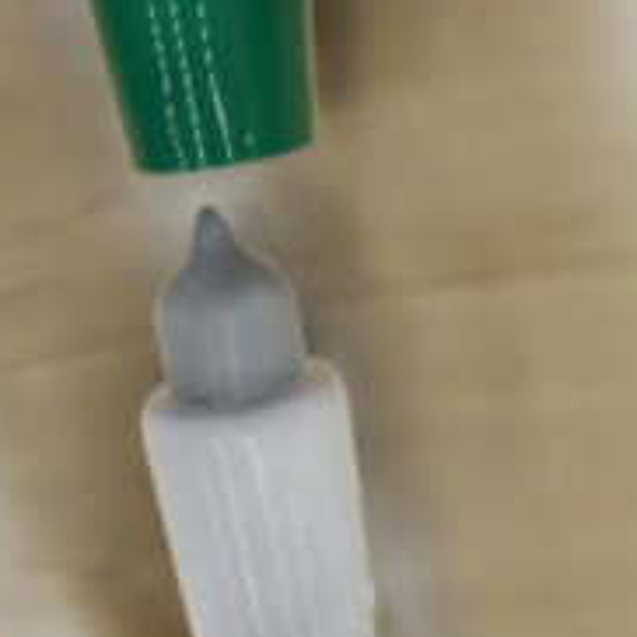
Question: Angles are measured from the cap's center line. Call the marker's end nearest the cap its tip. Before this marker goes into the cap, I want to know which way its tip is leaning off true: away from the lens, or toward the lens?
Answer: Away from the lens
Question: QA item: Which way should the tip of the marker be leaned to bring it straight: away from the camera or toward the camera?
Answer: The tip should be leaned 7° toward the camera.
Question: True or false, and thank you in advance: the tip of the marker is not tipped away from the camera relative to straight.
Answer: False
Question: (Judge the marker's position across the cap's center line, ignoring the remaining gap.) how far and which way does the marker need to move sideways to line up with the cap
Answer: 2 mm right
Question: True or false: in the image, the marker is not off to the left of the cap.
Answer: False
